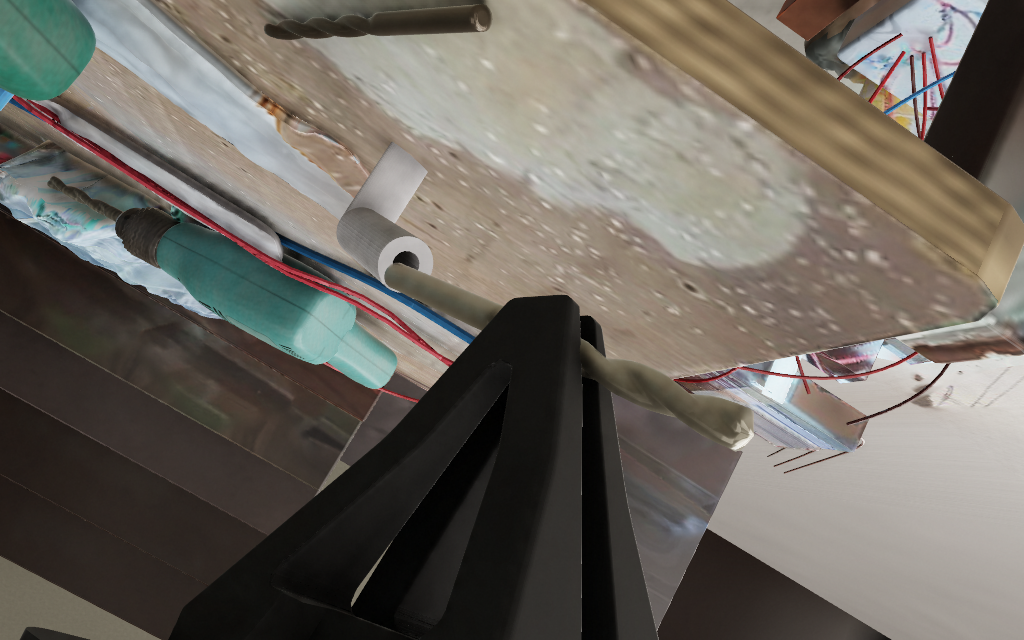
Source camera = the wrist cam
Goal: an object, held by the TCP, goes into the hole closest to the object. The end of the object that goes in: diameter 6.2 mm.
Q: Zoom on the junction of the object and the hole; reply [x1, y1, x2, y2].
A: [330, 150, 510, 330]
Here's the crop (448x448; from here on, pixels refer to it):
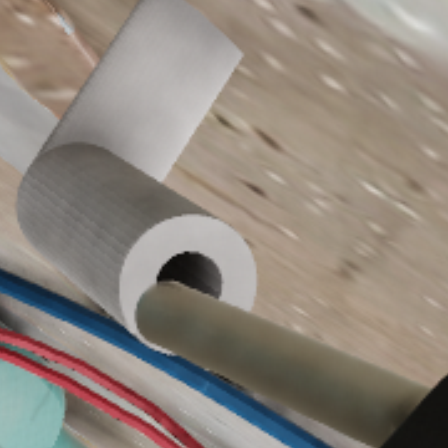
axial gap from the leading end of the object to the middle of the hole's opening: 19 mm
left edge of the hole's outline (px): (154, 289)
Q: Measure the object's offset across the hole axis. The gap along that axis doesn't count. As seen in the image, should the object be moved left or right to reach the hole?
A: Right
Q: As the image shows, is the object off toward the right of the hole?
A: No
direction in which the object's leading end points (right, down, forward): [-0.59, -0.26, 0.77]
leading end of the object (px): (164, 312)
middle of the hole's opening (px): (189, 285)
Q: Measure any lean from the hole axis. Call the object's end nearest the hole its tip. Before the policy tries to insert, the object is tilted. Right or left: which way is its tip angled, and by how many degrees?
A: Left, 11 degrees
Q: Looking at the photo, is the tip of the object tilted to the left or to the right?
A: To the left.
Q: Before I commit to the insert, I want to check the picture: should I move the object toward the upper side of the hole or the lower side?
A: Move it toward the lower side in the picture.
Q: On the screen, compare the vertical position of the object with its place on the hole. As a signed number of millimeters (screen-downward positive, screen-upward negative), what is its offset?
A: -3 mm
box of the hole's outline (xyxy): [155, 251, 222, 319]
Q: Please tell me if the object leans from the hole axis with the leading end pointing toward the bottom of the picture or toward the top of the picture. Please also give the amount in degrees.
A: 0°
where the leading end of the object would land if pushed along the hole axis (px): (107, 266)
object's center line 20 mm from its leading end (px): (276, 362)
